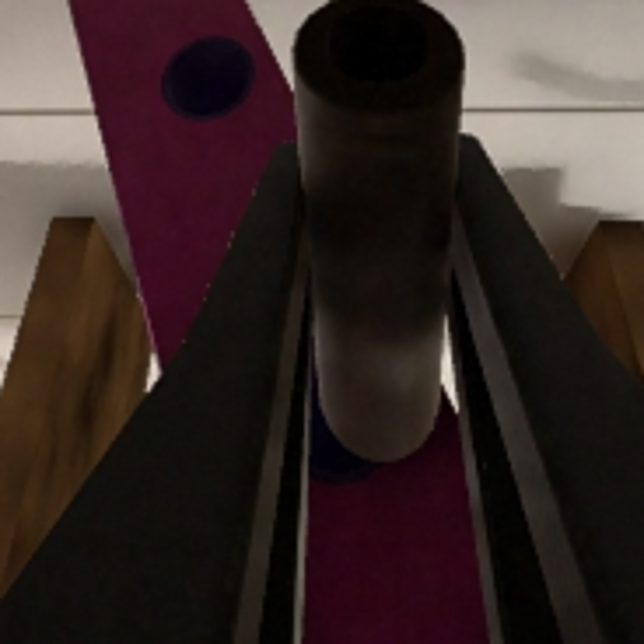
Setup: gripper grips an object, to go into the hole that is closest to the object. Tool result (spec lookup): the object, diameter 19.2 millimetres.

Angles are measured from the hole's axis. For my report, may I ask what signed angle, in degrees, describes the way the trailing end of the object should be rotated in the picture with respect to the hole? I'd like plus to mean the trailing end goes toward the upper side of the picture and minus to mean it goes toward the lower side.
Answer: -12°

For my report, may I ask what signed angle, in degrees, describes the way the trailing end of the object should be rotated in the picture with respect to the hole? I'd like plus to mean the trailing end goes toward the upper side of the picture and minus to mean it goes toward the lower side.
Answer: -12°

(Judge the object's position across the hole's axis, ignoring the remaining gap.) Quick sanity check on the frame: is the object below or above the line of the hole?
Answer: Below

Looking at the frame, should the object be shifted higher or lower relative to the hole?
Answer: Higher

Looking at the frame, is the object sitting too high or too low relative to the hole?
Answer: Too low

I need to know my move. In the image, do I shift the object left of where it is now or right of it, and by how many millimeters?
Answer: Left of it, 6.9 mm

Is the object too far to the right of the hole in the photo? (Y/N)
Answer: Y

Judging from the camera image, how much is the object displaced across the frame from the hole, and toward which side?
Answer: 6.9 mm toward the right
